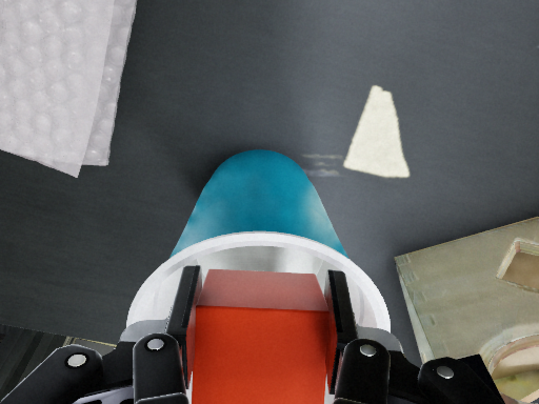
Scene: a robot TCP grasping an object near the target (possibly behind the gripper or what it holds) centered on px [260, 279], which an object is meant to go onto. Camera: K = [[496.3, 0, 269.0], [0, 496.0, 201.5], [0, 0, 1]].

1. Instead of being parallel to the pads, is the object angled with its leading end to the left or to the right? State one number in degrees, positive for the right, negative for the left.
-1

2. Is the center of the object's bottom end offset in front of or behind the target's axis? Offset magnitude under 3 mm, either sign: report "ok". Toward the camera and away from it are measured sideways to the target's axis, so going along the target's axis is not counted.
ok

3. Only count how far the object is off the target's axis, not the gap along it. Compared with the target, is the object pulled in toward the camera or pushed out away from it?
Pushed out

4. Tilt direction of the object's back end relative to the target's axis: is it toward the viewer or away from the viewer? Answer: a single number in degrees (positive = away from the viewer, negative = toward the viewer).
-20

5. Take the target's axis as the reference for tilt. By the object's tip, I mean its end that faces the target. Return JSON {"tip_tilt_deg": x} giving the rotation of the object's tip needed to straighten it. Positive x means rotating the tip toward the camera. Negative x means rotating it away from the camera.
{"tip_tilt_deg": 20}

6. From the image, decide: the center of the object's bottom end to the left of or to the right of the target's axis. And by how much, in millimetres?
0.2 mm left

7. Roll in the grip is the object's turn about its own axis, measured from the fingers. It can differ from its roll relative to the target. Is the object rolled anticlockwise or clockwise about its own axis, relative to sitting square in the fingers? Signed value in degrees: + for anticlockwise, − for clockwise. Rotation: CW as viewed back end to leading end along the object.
0

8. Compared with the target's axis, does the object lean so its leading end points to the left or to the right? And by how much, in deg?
0 deg

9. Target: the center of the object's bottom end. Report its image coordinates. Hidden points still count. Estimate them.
[259, 322]

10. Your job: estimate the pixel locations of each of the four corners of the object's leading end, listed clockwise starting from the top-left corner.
[208, 268], [316, 273], [309, 374], [204, 369]

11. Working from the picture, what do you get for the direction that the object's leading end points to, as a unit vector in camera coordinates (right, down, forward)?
[-0.02, -0.14, 0.99]

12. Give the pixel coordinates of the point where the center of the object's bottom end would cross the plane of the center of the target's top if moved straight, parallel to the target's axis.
[259, 282]

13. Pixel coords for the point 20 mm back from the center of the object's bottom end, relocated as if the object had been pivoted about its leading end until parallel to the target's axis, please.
[259, 358]

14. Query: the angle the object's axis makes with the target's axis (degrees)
20
